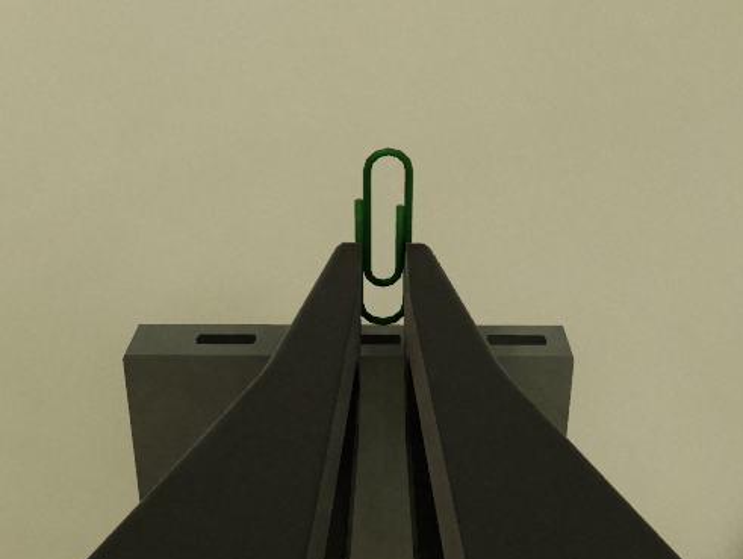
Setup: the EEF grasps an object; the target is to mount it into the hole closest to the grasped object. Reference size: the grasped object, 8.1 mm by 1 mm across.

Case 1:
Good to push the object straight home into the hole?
No. Tilt the object's rear end 2 degrees further from the camera, pivoting on its leading end. Move the object 1.7 mm to the left and 3.9 mm further from the camera. Then guide it straight in.

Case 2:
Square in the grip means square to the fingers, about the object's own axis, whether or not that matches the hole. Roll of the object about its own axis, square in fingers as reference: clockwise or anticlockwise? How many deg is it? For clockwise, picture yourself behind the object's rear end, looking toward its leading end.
Anticlockwise, 1 degree

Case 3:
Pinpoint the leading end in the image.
(382, 325)

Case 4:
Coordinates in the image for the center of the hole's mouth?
(371, 339)

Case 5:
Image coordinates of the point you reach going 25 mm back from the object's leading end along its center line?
(383, 175)

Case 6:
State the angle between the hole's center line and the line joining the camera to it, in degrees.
51 degrees

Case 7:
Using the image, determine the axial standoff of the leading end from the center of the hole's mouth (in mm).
5.7 mm

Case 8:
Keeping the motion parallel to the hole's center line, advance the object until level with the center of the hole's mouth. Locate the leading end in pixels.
(382, 356)

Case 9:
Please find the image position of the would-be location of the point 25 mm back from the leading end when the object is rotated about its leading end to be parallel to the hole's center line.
(383, 172)

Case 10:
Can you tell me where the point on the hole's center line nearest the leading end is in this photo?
(371, 308)
